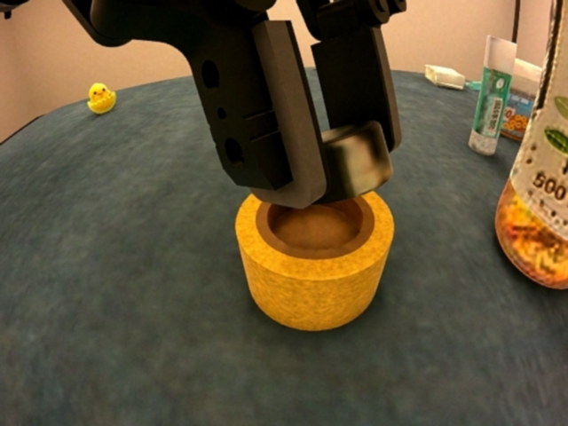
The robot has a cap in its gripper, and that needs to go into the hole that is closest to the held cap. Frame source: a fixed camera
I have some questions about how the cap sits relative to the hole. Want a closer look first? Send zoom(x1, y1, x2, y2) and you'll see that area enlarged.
zoom(180, 70, 450, 340)
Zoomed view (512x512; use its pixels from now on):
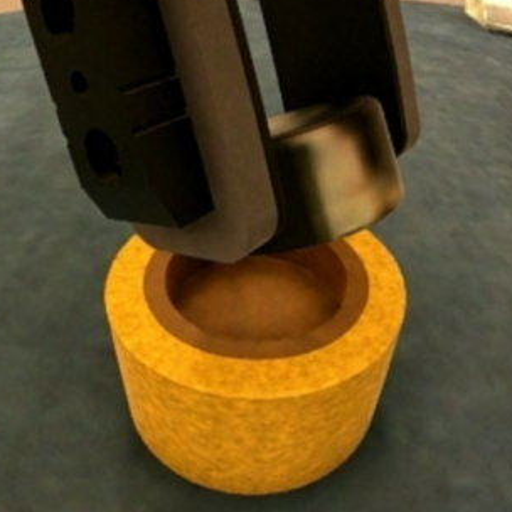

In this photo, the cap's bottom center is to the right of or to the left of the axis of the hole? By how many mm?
7.3 mm right

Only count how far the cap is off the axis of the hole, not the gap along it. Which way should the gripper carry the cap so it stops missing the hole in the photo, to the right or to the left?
It should carry it to the left.

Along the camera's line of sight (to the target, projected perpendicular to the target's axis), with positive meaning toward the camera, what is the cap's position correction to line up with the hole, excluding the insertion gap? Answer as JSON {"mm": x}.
{"mm": -5.5}

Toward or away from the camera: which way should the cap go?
Away from the camera

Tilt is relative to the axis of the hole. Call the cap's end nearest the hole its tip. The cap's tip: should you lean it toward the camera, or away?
away

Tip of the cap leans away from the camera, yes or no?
No

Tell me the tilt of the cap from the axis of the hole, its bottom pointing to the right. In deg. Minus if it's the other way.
21

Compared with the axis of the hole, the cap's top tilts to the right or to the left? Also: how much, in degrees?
21° left
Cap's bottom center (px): (304, 218)
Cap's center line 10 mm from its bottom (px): (283, 153)
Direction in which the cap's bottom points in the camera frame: [0.35, 0.89, 0.30]
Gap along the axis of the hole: 15.6 mm
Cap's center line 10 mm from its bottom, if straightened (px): (309, 157)
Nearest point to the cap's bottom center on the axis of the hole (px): (257, 195)
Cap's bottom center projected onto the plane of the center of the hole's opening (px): (297, 297)
